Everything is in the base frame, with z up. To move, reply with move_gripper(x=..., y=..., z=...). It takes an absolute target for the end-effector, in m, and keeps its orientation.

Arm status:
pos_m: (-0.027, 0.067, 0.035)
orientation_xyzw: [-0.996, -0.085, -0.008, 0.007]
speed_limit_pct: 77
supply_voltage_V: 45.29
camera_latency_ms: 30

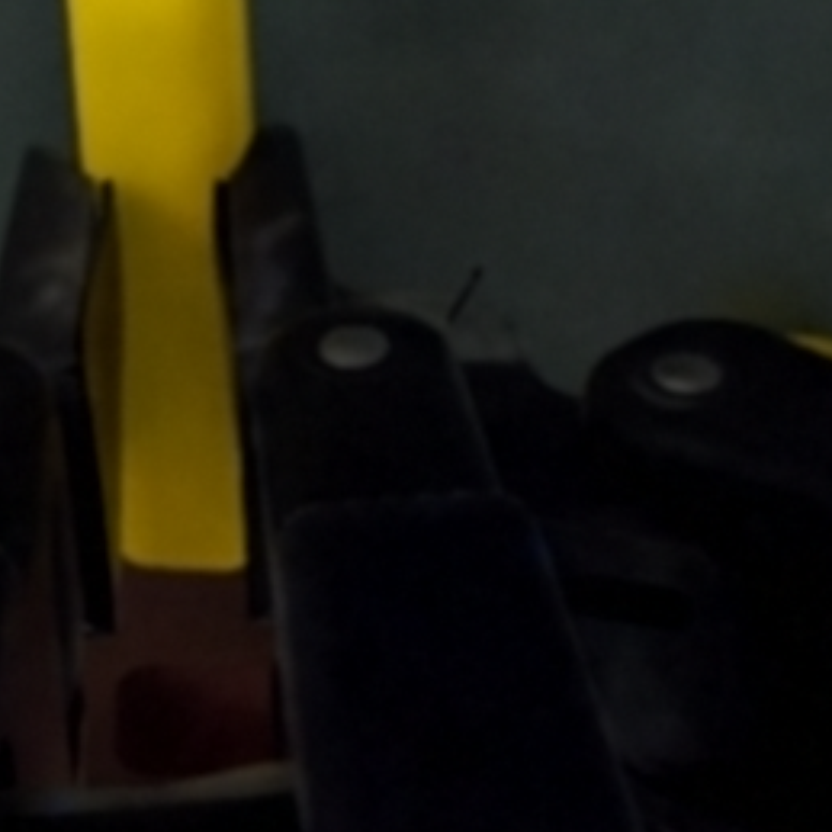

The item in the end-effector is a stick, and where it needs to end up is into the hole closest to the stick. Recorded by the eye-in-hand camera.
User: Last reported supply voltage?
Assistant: 45.29 V

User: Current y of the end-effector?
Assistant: 0.067 m
